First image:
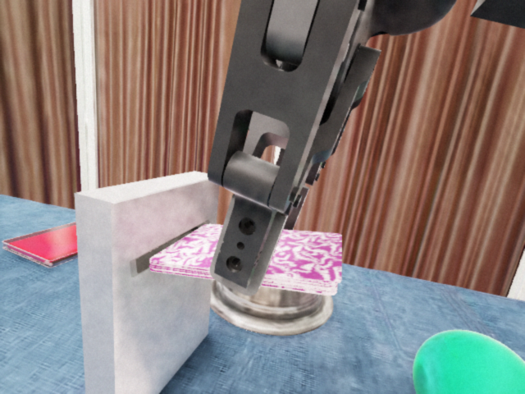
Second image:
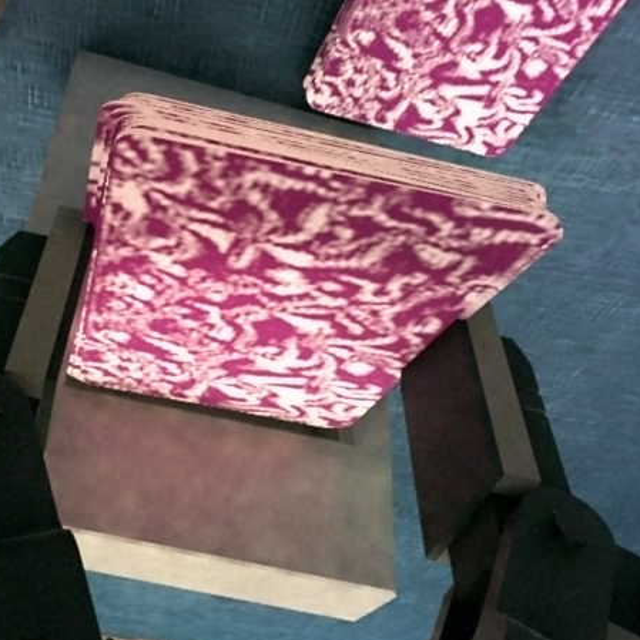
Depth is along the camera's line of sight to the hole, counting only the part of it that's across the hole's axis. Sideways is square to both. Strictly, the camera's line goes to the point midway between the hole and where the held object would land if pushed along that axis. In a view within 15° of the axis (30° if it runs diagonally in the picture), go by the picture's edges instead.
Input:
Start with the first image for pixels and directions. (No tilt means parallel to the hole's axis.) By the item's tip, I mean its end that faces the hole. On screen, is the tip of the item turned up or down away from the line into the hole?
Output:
down
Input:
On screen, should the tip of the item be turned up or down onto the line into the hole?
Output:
up
